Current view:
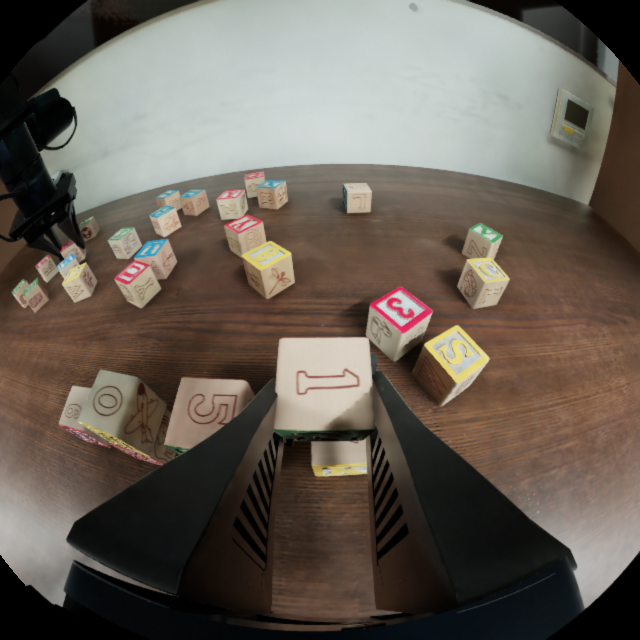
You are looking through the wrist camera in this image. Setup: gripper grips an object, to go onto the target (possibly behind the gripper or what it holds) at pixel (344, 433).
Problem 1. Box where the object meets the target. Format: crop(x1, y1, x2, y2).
crop(240, 320, 430, 510)
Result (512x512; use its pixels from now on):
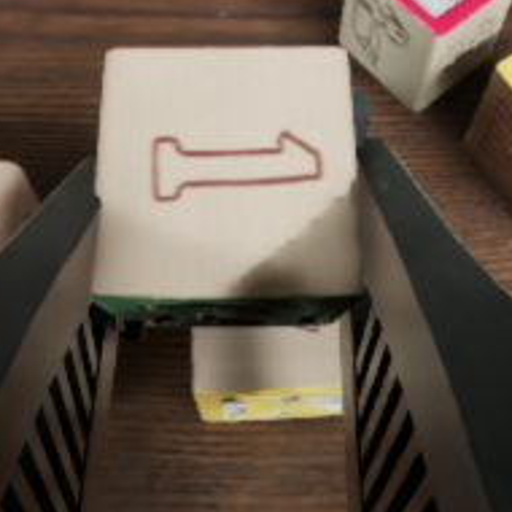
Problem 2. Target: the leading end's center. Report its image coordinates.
[228, 227]
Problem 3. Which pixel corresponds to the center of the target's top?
[282, 304]
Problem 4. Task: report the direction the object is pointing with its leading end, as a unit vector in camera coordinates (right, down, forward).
[0.03, 0.52, 0.86]
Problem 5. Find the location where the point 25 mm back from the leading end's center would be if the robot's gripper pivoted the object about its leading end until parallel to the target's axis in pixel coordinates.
[223, 142]
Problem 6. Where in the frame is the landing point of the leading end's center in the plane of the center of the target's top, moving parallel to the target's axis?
[231, 271]
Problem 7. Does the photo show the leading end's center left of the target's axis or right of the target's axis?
left
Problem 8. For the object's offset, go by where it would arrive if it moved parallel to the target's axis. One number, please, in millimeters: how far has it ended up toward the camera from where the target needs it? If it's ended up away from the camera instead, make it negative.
-6 mm
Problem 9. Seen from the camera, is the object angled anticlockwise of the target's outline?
No
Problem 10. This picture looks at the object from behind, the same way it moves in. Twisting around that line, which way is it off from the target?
Clockwise.
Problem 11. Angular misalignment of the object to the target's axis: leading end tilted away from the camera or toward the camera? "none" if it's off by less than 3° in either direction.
away
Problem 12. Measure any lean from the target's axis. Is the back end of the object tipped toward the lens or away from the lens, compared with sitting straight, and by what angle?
Toward the lens, 10.6°
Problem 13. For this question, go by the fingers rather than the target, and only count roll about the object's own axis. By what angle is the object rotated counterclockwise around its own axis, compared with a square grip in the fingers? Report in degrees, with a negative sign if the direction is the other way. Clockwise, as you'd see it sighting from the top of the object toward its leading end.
-0.7
